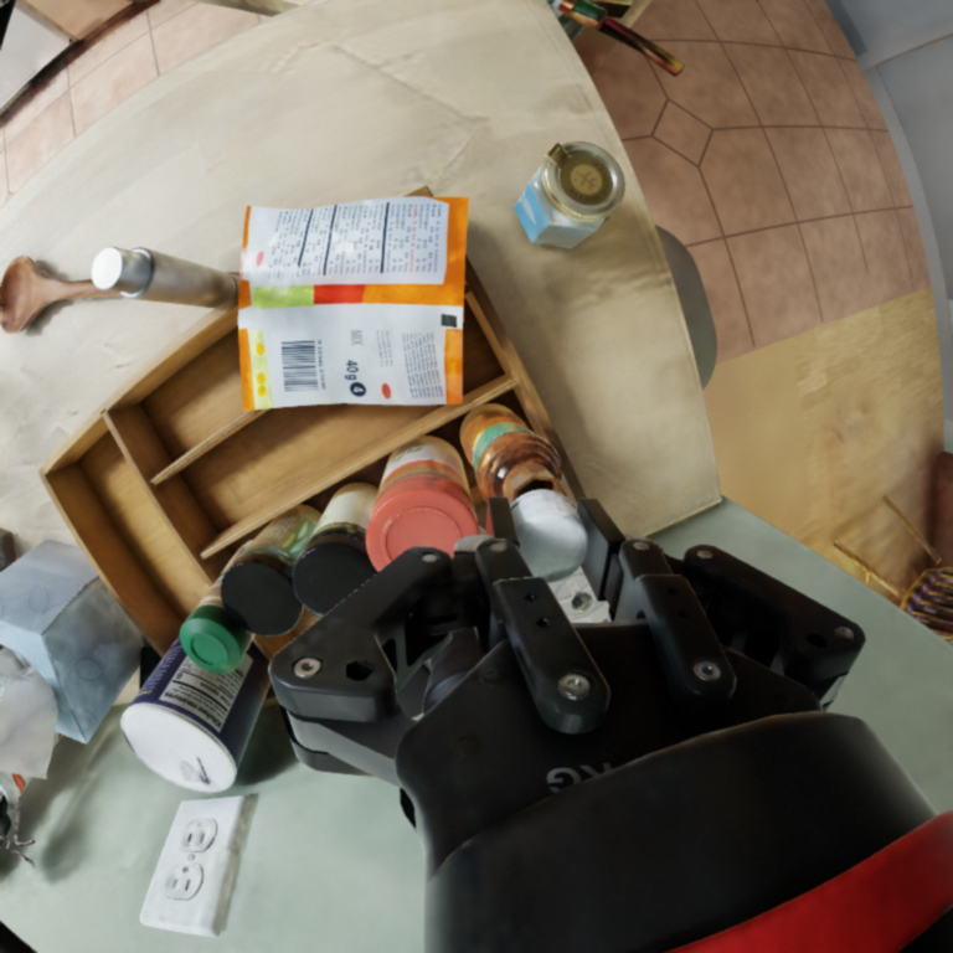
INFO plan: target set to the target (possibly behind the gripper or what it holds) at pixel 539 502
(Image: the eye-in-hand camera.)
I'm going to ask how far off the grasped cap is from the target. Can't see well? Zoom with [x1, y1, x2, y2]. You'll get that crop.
[460, 440, 600, 580]
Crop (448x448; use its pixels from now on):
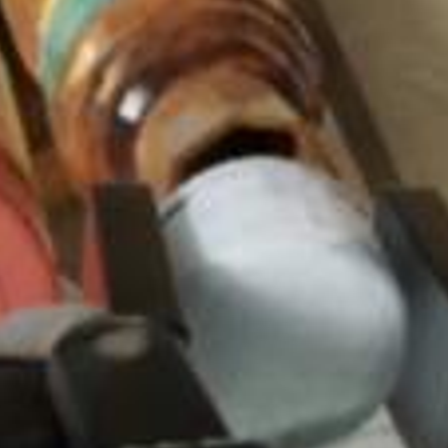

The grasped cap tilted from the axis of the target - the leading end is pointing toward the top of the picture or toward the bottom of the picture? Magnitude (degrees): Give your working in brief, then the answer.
Leading end at [255, 276]
20 mm back along its center line: [286, 349]
If it were straight, that would be at [298, 348]
The difference has a component of 0.4 px toward the bottom of the picture
At about 8.66 px/mm, that's 0.4 / 8.66 = 0.0 mm
Its rear end leans asin(0.0 / 20) = 0° that way
Answer: 0°

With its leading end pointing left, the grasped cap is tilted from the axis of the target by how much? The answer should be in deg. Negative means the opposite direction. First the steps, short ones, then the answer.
Leading end at [255, 276]
20 mm back along its center line: [286, 349]
If it were straight, that would be at [298, 348]
The difference has a component of 11.9 px left
At about 9.15 px/mm, that's 11.9 / 9.15 = 1.3 mm
Its rear end leans asin(1.3 / 20) = 4° that way, so its leading end points right
Answer: -4

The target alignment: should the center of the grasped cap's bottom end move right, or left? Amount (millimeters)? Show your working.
Leading end at [255, 276], target at [252, 201]
Gap along the axis ≈ 18.7 mm
Pushed straight on, it lands at [222, 221]
Its miss has a component of 29.3 px left
Scale that way ≈ 7.53 px/mm
Offset = 29.3 / 7.53 = 3.9 mm
Answer: 3.9 mm right

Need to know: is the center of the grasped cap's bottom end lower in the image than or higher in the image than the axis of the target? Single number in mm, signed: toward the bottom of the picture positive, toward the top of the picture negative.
+2.7

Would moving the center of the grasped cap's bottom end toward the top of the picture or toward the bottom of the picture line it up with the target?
up
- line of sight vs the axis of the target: 24°
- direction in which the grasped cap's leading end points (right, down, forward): [-0.04, -0.28, 0.96]
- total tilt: 4°
